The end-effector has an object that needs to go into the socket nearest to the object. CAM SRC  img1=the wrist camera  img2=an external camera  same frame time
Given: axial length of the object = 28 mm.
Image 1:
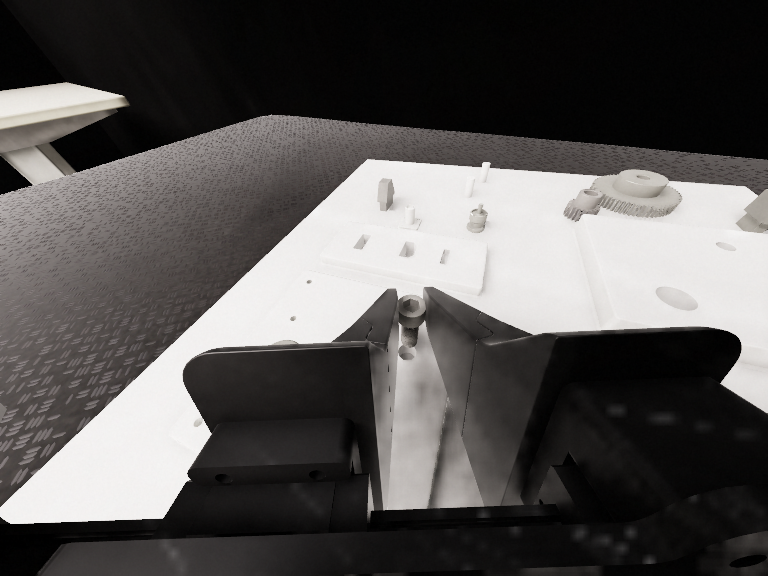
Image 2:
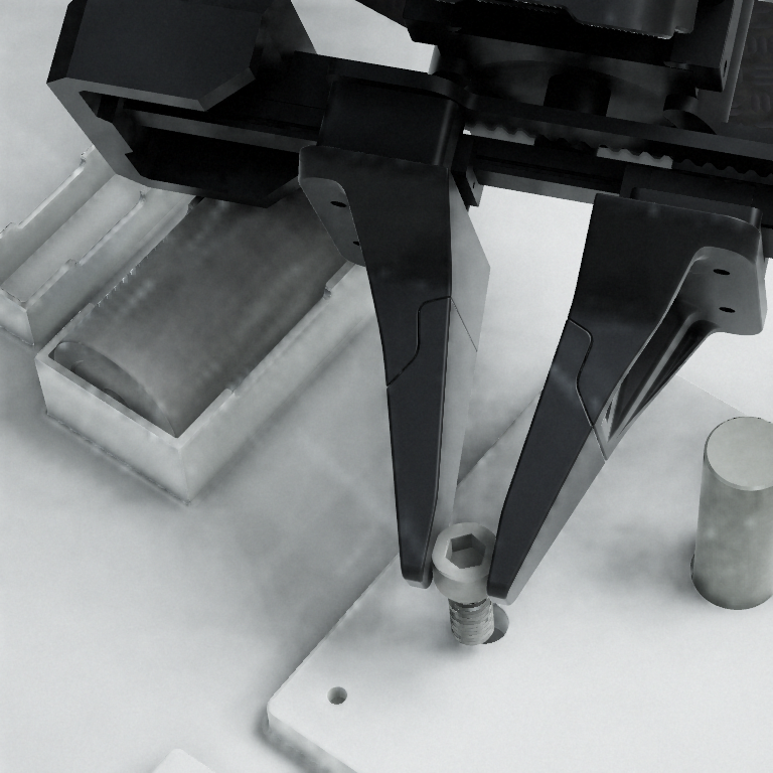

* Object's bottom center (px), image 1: (409, 340)
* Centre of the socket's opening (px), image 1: (407, 351)
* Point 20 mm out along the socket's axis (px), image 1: (407, 330)
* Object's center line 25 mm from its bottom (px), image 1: (411, 309)
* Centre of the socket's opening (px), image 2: (485, 622)
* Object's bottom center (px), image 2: (472, 628)
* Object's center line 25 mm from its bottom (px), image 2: (466, 560)
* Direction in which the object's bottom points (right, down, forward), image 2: [0.07, 0.57, 0.82]
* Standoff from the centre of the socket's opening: 4 mm
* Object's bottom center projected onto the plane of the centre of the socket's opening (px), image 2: (473, 639)
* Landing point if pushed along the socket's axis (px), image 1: (408, 344)
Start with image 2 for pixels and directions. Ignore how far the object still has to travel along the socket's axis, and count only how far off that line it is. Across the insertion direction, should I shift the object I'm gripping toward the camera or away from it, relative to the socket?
I should shift it away from the camera.
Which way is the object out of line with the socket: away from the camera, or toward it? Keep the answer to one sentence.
It is out of line toward the camera.
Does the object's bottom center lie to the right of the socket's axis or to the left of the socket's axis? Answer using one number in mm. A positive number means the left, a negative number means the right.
2
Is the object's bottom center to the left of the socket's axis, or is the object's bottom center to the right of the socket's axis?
Left
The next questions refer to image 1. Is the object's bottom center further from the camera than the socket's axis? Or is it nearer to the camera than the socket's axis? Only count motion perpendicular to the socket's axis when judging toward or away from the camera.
Further
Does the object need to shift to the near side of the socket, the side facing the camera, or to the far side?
near
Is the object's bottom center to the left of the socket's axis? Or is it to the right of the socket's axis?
Right
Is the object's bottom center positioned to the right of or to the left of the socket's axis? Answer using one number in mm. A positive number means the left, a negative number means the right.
-1
